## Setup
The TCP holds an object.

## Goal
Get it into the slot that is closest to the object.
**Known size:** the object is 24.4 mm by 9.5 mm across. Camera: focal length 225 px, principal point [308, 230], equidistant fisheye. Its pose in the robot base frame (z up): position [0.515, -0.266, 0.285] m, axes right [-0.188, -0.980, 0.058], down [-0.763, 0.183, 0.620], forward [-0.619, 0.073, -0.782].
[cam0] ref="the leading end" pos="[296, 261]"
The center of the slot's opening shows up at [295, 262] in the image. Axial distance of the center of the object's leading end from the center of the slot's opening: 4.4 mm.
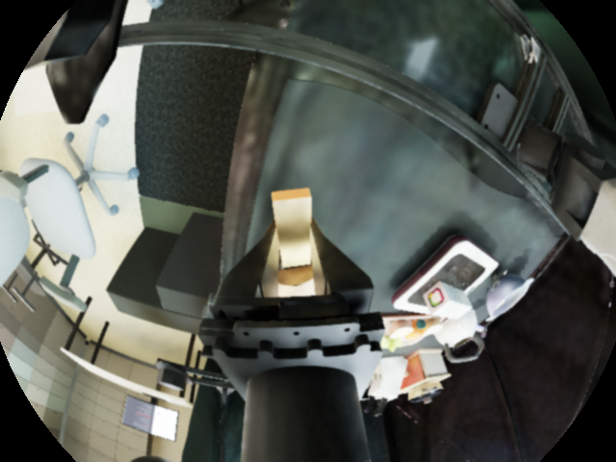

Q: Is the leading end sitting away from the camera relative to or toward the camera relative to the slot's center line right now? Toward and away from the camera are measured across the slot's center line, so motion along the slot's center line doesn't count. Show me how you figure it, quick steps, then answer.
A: Leading end at [296, 261], slot at [295, 262]
Gap along the axis ≈ 4.4 mm
Pushed straight in, it lands at [297, 264]
Its miss has a component of 3.2 px toward the camera
Scale that way ≈ 0.79 px/mm
Offset = 3.2 / 0.79 = 4.1 mm
Answer: Toward
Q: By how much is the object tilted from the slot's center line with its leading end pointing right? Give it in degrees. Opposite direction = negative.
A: -8
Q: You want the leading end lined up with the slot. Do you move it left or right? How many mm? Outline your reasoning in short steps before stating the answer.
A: Leading end at [296, 261], slot at [295, 262]
Gap along the axis ≈ 4.4 mm
Pushed straight in, it lands at [297, 264]
Its miss has a component of 1.2 px right
Scale that way ≈ 1.11 px/mm
Offset = 1.2 / 1.11 = 1.1 mm
Answer: Left, 1.1 mm
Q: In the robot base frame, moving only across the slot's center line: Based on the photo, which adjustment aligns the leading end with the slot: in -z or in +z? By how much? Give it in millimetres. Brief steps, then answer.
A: Move right ≈ -1.1 mm, along [0.00, -0.98, -0.21]
Move away from the camera ≈ 4.1 mm, along [0.00, 0.21, -0.98]
z: -1.1 × -0.21 + 4.1 × -0.98 = -3.8 mm
Answer: -z, 3.8 mm
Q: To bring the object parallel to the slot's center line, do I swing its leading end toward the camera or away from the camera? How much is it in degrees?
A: Toward, 12 degrees
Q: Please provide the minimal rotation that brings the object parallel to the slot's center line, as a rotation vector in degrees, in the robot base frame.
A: [0, 10, 10]
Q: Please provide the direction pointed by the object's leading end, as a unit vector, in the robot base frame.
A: [-0.97, 0.17, -0.17]
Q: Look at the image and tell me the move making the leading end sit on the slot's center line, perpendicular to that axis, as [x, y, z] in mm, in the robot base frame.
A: [0.0, 2.0, -3.8]
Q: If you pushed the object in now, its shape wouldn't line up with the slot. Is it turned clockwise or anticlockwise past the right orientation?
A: It's turned anticlockwise past it.
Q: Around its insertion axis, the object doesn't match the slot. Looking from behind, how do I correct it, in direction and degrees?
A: Clockwise by 5°
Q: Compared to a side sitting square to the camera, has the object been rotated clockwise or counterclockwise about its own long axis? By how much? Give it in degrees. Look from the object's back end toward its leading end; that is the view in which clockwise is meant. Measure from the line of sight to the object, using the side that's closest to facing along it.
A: Counterclockwise, 3 degrees
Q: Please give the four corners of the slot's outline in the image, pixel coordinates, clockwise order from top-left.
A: [281, 259], [309, 255], [310, 264], [280, 269]
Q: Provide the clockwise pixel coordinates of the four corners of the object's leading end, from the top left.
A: [282, 258], [309, 255], [310, 264], [282, 267]
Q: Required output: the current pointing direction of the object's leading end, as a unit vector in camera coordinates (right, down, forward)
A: [0.00, 0.66, 0.75]
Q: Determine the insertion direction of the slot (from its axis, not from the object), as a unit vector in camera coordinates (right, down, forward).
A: [0.19, 0.76, 0.62]
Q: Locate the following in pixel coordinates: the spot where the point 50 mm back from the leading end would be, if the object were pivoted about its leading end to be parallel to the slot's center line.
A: [281, 215]
